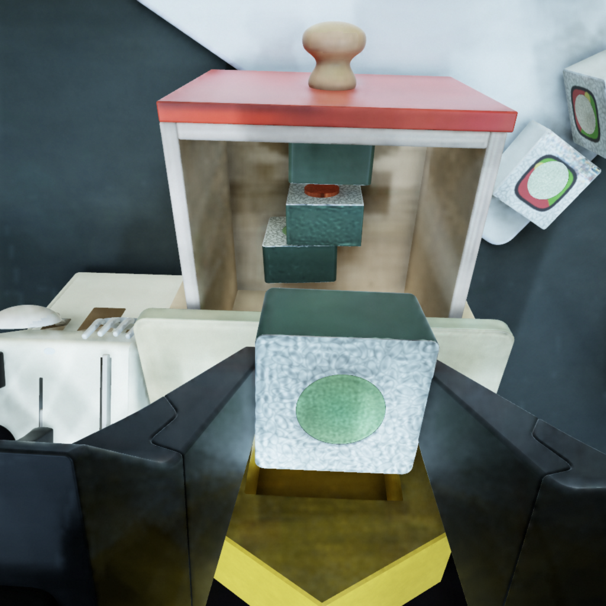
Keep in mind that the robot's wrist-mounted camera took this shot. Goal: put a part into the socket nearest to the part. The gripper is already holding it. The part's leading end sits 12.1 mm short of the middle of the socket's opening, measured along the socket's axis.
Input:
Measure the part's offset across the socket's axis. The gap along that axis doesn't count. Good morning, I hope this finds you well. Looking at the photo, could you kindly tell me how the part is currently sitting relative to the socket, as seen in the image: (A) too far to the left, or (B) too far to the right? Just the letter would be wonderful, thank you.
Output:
B
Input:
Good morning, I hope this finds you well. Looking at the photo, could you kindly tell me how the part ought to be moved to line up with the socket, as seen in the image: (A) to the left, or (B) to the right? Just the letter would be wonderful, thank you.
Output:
A
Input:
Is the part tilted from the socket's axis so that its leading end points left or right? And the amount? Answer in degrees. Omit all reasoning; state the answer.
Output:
left, 1°
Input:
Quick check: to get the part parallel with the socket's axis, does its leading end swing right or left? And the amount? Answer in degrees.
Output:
right, 1°
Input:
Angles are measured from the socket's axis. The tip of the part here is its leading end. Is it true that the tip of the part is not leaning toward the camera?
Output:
No
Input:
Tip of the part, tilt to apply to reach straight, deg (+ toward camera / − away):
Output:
-7°
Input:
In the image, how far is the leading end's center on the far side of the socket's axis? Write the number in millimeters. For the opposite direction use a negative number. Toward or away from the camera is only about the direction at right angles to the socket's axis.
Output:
-4.4
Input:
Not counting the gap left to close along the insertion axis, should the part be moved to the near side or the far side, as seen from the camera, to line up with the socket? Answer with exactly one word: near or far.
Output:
far
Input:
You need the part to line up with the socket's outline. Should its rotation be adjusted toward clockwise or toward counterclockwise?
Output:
It should be adjusted toward clockwise.
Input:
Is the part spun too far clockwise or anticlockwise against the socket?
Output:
anticlockwise
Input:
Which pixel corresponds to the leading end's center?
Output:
(331, 439)
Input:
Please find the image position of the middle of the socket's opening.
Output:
(323, 455)
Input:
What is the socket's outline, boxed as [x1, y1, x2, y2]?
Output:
[243, 416, 403, 502]
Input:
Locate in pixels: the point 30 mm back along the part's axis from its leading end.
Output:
(340, 338)
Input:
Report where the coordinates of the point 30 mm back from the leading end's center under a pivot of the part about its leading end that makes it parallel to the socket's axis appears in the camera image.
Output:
(337, 347)
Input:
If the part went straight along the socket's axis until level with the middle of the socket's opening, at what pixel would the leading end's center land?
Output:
(329, 469)
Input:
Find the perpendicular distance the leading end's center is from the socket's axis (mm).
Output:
4.7 mm
